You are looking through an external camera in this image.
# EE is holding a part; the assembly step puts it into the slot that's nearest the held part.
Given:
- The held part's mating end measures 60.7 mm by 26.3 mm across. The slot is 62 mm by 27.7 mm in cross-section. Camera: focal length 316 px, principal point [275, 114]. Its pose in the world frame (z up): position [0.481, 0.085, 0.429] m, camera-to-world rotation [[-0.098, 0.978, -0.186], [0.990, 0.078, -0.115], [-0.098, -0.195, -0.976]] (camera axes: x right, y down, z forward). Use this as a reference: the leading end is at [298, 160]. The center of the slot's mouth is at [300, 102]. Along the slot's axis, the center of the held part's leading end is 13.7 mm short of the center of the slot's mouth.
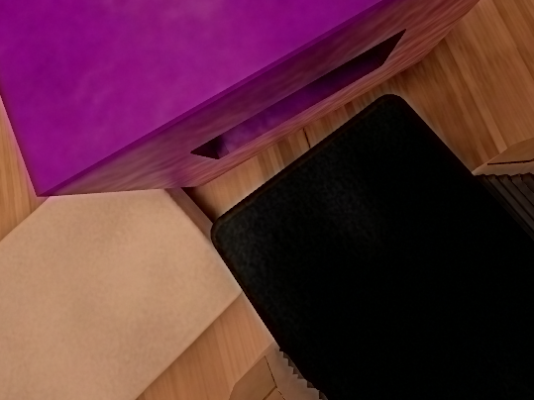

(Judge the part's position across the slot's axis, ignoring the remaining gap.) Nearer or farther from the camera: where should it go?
nearer

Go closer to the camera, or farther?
Closer.

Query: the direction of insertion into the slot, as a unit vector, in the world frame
[-0.82, -0.57, 0.00]

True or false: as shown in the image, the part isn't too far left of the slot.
False

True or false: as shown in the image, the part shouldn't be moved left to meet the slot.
True

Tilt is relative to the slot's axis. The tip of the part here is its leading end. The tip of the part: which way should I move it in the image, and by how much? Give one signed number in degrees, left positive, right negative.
-8°

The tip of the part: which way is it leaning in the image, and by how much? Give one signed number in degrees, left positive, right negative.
8°

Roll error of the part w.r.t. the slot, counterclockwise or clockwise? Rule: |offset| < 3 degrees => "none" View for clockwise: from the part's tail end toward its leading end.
clockwise

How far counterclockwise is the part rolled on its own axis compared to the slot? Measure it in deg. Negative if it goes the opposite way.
-6

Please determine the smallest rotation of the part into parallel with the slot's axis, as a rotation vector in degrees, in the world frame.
[0, 1, -8]

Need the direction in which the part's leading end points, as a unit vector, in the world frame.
[-0.73, -0.68, -0.01]

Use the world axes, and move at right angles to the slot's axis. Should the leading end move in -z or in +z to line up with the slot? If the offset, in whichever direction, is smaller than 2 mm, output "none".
+z

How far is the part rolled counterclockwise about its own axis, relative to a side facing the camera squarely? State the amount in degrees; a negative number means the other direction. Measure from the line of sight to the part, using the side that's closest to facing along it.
-7
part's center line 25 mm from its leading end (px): [355, 234]
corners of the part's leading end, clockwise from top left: [205, 226], [388, 87], [363, 114], [224, 221]
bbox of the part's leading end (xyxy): [205, 87, 388, 226]
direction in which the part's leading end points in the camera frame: [-0.60, -0.77, 0.23]
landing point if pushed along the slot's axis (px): [275, 120]
